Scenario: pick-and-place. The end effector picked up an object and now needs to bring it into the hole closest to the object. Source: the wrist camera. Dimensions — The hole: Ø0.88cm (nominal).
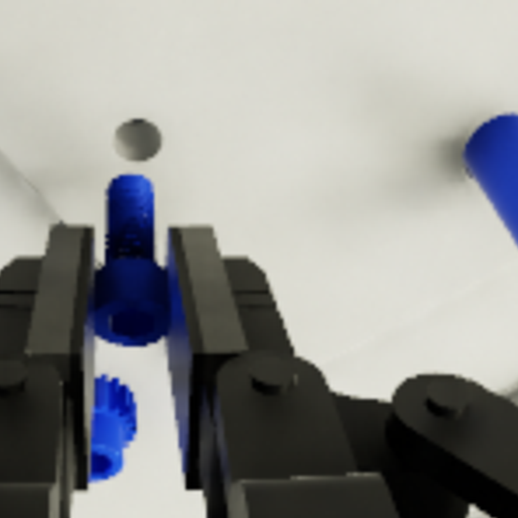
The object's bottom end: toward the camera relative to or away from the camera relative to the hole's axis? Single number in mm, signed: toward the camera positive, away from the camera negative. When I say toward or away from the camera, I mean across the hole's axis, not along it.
-3.1
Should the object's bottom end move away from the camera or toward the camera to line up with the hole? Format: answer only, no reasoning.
Toward
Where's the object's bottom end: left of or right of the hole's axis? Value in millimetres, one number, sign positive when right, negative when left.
-1.6
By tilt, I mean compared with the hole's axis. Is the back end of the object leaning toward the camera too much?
No
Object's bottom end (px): [129, 189]
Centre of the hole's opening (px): [137, 141]
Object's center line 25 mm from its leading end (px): [131, 306]
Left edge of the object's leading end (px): [106, 190]
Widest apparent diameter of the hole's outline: 50 px
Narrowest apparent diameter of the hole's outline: 42 px
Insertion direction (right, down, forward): [-0.08, -0.50, 0.86]
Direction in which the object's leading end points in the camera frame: [-0.06, -0.65, 0.76]
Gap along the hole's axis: 10.8 mm
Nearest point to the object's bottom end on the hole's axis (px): [138, 174]
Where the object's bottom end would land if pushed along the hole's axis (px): [128, 156]
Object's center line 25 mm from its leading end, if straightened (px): [133, 285]
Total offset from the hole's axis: 3.5 mm
